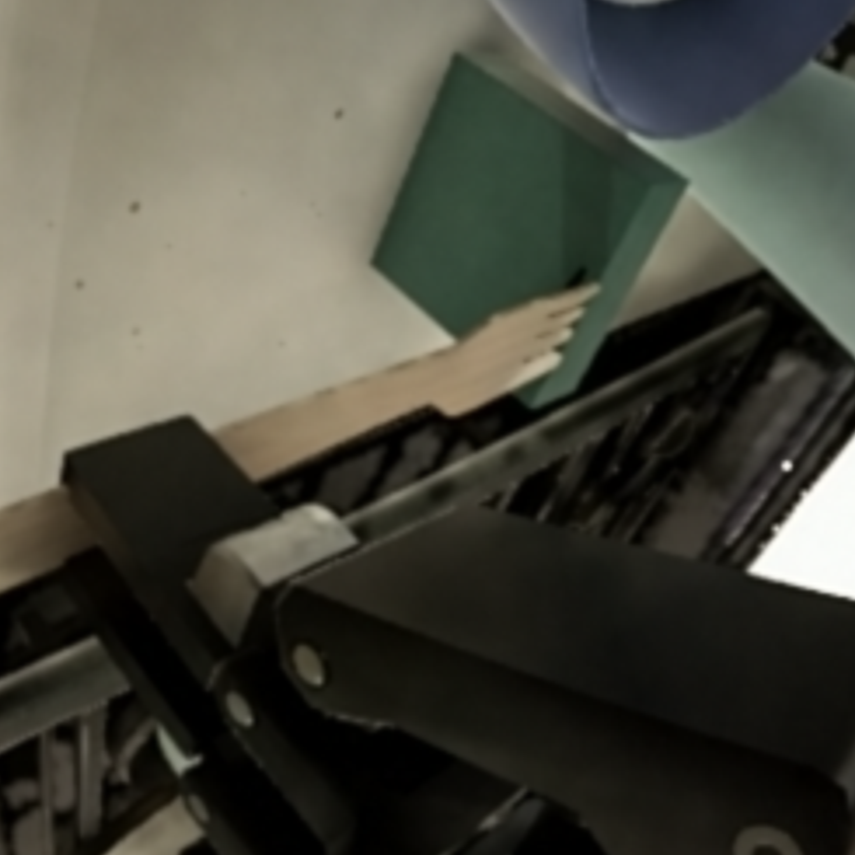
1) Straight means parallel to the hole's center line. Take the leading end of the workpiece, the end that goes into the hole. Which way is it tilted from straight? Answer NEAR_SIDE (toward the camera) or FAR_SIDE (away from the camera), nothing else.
FAR_SIDE

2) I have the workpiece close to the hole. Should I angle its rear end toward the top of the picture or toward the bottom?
Top

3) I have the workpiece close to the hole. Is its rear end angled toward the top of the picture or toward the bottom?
Bottom

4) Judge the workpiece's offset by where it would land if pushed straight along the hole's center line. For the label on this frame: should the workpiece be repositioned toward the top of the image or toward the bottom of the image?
Top

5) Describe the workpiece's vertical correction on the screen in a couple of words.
Move it up

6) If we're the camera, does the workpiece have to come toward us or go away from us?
away from us

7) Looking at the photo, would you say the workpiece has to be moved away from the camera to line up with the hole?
Yes

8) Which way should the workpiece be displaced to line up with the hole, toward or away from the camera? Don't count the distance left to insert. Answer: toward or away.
away
